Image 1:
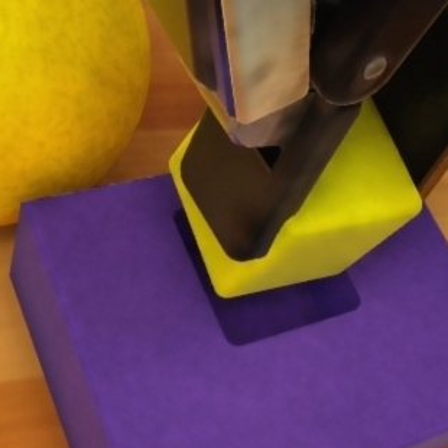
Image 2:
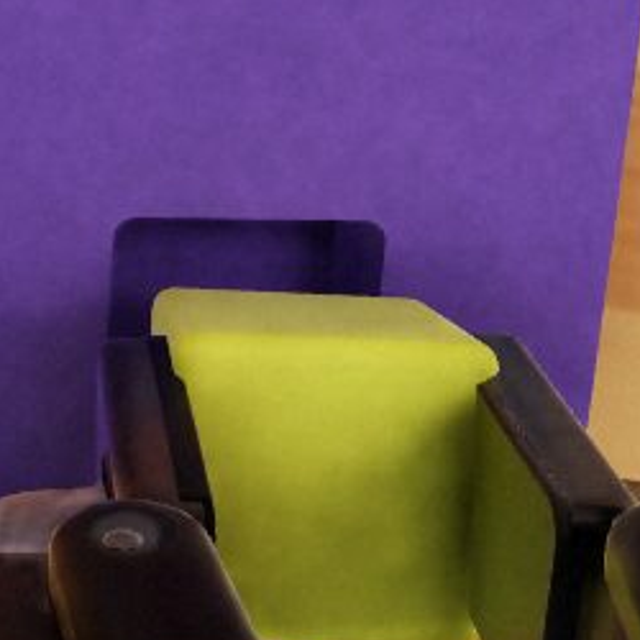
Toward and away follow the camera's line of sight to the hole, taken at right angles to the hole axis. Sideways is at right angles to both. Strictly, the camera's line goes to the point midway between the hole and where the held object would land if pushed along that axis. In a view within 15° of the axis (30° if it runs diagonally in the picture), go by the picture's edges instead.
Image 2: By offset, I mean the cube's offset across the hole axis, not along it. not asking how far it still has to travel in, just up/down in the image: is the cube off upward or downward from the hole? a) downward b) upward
a
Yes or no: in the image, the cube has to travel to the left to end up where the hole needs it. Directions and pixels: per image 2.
Yes
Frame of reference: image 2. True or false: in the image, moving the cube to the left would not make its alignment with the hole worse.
True
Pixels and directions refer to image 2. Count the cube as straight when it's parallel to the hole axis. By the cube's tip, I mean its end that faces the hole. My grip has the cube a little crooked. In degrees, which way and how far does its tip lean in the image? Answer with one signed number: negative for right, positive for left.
-8°
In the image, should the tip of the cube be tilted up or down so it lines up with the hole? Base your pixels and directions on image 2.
up
